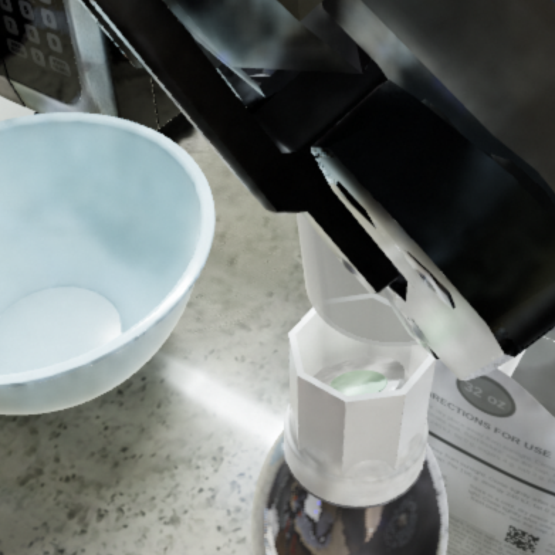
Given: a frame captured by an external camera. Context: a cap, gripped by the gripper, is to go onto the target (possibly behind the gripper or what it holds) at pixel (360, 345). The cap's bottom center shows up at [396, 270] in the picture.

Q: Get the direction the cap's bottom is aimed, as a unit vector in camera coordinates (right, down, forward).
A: [0.28, 0.53, 0.80]
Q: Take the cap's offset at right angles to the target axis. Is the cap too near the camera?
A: No
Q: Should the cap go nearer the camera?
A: Yes
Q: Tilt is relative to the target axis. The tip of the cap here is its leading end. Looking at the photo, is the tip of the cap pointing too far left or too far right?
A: It's pointing too far right.
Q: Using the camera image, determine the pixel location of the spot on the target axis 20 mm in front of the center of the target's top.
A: [364, 278]
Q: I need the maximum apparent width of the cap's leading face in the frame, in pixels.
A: 189 px
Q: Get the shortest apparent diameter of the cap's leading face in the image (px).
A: 144 px
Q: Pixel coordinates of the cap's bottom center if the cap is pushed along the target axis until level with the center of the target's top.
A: [391, 320]
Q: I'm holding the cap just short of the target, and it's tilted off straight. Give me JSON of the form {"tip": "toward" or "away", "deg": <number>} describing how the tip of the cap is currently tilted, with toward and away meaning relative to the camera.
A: {"tip": "away", "deg": 8}
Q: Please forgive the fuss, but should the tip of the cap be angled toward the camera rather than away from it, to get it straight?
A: Yes
